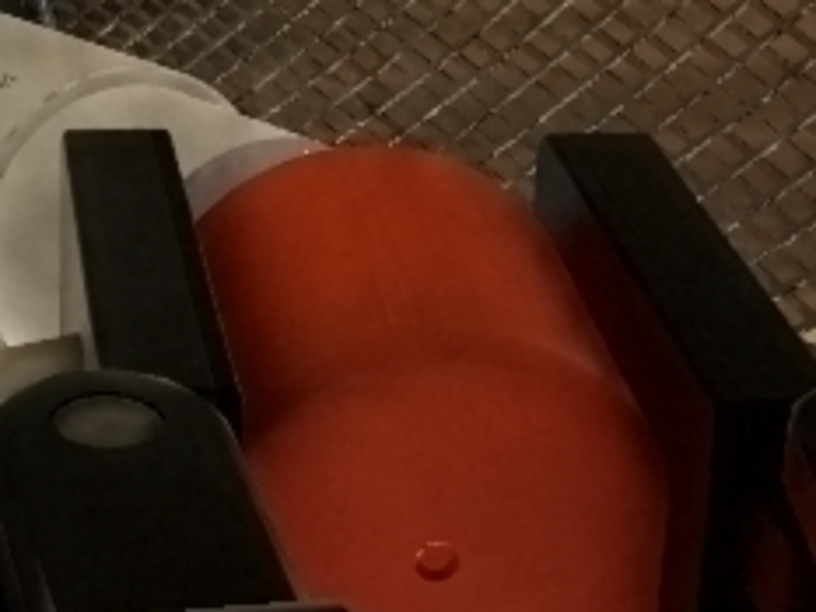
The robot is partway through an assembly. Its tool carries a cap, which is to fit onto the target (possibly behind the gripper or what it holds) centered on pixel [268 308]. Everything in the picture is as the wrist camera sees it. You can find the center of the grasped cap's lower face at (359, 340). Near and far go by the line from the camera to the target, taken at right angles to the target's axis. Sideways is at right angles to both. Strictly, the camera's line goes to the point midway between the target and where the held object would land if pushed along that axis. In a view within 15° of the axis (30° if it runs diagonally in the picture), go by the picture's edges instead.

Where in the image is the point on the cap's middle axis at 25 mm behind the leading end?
(434, 554)

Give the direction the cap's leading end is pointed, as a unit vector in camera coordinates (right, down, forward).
[0.00, -0.32, 0.95]

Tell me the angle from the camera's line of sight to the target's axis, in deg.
36°

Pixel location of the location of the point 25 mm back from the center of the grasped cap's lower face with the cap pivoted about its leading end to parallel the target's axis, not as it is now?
(625, 460)

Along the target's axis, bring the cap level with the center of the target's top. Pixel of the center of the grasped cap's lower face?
(266, 299)

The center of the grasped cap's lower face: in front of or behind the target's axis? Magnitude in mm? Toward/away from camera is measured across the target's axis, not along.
in front, 0.4 mm

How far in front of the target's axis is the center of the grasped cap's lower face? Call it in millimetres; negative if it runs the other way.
0.4

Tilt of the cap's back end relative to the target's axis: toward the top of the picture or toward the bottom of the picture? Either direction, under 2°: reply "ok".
down

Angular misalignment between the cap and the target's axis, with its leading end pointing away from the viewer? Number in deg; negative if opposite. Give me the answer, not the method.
18

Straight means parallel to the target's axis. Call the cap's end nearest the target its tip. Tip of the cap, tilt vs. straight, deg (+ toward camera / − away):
-18°
